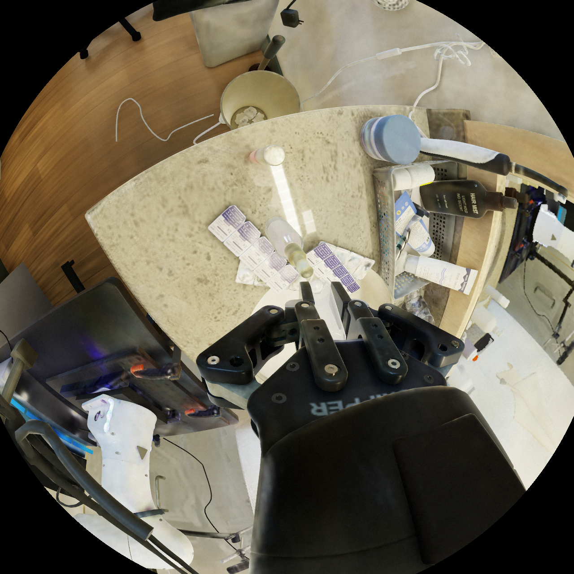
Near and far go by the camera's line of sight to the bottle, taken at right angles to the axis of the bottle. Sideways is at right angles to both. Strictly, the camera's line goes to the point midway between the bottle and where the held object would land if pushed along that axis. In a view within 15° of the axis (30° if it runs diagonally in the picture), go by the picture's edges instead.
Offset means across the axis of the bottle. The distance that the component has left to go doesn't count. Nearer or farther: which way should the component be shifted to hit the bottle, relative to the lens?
Nearer

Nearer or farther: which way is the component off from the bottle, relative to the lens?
Farther

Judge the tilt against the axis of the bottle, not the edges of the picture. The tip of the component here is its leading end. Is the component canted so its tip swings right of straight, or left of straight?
Right
